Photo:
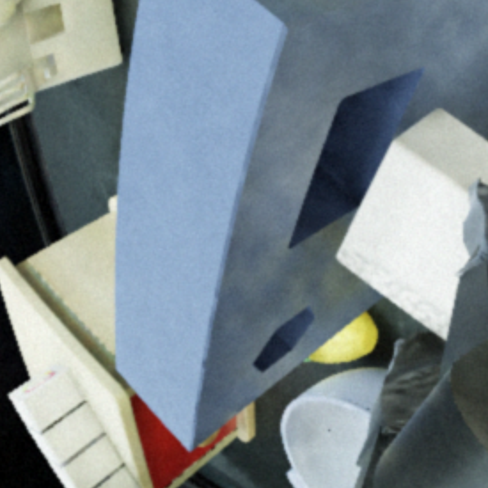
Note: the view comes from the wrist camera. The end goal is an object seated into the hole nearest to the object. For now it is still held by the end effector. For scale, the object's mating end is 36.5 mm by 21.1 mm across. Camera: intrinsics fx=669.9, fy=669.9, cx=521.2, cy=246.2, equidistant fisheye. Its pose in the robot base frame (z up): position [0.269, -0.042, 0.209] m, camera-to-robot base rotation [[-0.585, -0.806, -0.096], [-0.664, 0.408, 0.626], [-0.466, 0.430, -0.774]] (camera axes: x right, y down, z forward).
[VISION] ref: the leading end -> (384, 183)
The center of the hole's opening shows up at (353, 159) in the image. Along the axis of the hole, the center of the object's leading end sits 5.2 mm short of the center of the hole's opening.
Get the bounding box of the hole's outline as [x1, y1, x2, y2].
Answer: [287, 65, 426, 250]
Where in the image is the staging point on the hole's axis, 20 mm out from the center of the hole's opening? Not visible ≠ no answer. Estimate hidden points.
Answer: (423, 220)
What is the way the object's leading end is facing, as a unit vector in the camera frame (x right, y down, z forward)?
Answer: [-0.81, -0.59, -0.02]
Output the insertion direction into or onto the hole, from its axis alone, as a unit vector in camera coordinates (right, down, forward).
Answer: [-0.76, -0.64, 0.10]
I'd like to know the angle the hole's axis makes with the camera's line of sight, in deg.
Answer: 68
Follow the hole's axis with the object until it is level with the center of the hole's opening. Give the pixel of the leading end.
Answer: (367, 168)
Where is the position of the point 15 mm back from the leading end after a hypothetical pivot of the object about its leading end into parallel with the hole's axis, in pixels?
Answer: (434, 226)
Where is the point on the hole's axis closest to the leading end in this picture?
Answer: (370, 175)
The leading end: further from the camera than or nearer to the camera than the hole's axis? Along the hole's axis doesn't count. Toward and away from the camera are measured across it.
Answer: further
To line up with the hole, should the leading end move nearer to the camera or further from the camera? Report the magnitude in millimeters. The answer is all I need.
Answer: 10.2 mm nearer
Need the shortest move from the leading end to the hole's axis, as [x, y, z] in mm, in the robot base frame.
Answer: [2.0, -6.2, 7.9]
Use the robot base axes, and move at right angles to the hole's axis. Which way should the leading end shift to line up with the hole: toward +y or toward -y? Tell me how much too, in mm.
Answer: 6.2 mm -y
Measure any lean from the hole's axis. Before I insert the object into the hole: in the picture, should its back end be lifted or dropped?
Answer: Dropped
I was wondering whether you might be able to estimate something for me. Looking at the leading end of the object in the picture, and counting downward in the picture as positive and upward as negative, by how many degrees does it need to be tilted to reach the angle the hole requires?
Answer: -4°
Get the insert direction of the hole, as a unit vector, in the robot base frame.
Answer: [0.95, 0.31, 0.00]
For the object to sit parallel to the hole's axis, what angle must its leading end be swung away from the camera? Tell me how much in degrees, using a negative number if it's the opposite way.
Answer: +7
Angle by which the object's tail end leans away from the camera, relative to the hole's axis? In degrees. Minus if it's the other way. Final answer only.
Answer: +7
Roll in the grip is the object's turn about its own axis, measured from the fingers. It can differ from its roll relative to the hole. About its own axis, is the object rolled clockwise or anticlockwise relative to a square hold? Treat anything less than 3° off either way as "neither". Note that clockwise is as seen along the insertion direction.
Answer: neither
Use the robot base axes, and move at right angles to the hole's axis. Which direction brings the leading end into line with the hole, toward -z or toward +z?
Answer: +z
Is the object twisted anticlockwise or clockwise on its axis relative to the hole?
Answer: clockwise
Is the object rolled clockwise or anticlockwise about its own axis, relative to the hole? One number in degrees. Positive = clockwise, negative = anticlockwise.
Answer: +2
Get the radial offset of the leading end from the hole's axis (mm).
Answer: 10.2
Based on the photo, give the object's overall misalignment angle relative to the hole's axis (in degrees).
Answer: 8
